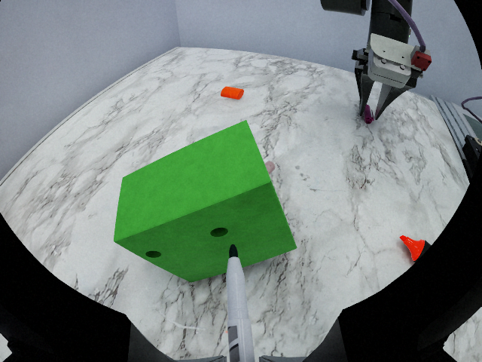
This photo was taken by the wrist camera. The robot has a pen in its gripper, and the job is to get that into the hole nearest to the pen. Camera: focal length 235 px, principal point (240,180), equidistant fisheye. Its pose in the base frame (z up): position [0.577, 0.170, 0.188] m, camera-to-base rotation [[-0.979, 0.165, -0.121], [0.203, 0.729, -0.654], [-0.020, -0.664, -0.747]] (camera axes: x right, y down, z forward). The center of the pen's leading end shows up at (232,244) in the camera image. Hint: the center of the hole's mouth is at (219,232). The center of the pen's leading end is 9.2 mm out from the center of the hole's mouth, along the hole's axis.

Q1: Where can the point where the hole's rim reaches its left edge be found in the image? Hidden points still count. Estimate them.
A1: (210,234)

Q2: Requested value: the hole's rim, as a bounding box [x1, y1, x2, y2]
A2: [210, 227, 228, 236]

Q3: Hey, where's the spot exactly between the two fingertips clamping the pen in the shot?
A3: (241,353)

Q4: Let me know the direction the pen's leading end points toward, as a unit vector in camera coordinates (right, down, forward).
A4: [-0.08, -0.69, 0.71]

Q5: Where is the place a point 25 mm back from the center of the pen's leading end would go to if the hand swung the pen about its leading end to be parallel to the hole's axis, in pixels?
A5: (242,289)

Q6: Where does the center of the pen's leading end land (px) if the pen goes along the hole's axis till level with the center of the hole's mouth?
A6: (229,229)

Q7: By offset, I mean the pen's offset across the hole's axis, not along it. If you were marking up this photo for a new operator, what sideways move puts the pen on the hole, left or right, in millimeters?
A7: Left, 5.8 mm

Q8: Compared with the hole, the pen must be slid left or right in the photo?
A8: Left

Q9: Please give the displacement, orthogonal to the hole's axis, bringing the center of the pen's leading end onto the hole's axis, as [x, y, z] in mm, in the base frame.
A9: [5.8, 0.0, -1.4]

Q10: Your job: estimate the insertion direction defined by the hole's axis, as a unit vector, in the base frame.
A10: [0.00, -1.00, 0.00]

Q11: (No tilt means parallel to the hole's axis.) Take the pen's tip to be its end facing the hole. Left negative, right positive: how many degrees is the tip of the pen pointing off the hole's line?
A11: 7°

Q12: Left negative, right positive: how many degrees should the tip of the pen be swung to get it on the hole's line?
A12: -7°

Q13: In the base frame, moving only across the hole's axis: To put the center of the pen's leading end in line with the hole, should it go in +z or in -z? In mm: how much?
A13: 1.4 mm -z

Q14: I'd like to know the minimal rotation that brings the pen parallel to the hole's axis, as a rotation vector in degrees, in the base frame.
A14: [-4, 0, 7]

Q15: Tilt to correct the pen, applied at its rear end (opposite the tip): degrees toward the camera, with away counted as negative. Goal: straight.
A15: -4°

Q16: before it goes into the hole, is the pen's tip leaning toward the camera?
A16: no

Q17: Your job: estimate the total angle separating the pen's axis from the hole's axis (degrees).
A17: 8
